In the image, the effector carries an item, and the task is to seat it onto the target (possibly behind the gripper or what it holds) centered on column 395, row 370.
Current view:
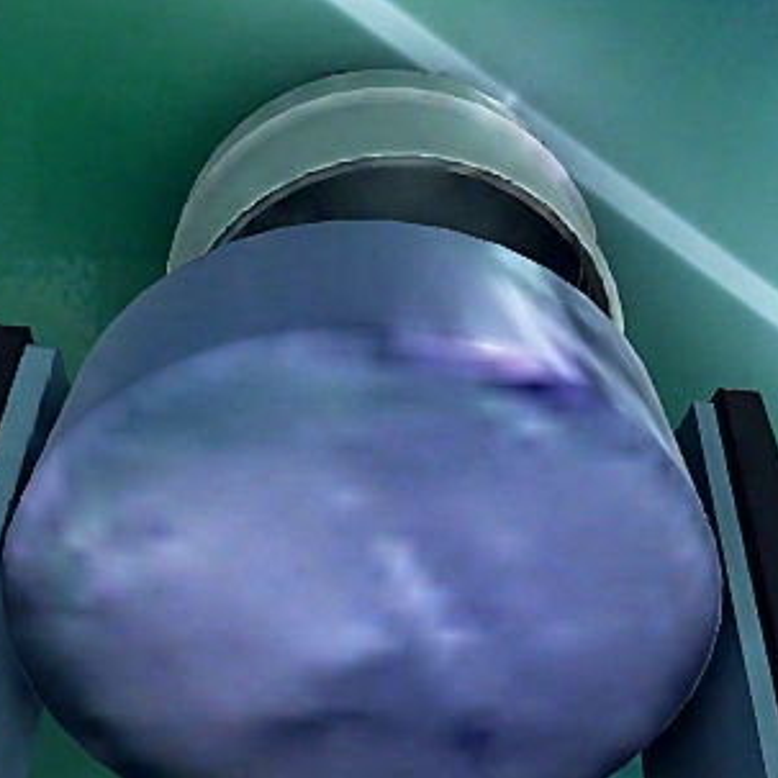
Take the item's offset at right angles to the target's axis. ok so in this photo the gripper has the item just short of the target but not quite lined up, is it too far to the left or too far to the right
too far to the left

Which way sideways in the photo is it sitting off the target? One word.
left

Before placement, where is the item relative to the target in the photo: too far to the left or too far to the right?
It's too far to the left.

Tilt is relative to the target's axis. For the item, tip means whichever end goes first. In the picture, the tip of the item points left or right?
right

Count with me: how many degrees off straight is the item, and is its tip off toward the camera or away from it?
4 degrees, toward the camera.

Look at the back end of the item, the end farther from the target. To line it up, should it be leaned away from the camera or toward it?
Toward it

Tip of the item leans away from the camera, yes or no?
No
